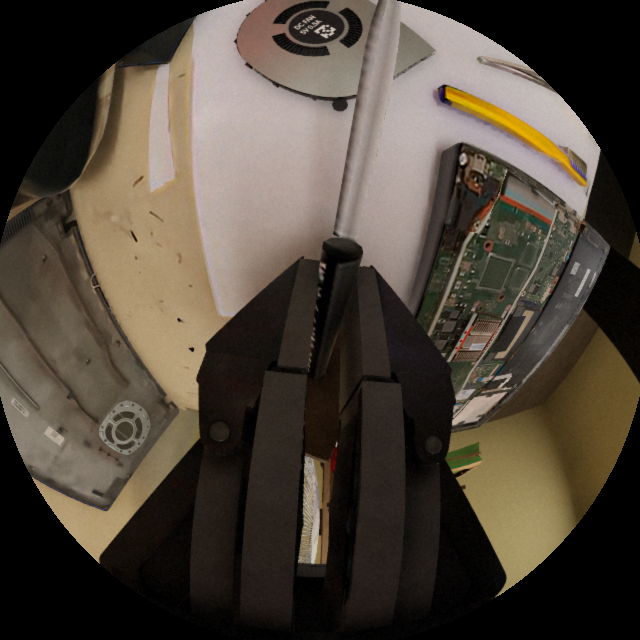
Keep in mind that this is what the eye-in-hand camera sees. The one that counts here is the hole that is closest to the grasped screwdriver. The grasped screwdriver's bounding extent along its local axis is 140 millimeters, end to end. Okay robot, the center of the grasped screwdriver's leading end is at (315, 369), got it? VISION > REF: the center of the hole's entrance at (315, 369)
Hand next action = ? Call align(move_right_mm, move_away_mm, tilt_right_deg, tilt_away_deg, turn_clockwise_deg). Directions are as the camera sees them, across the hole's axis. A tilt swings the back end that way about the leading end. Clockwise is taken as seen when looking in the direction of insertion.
align(0.3, 0.4, -1, -2, 0)

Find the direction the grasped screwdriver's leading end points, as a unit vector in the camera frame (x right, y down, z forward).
[-0.11, 0.62, 0.78]

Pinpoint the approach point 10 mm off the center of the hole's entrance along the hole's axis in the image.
(317, 360)

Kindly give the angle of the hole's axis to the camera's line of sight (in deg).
25°

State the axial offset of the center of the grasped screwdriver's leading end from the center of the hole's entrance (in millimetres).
0.7 mm

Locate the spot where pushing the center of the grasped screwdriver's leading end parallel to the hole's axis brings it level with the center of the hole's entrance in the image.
(315, 369)

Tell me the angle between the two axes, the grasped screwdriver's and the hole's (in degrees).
2°
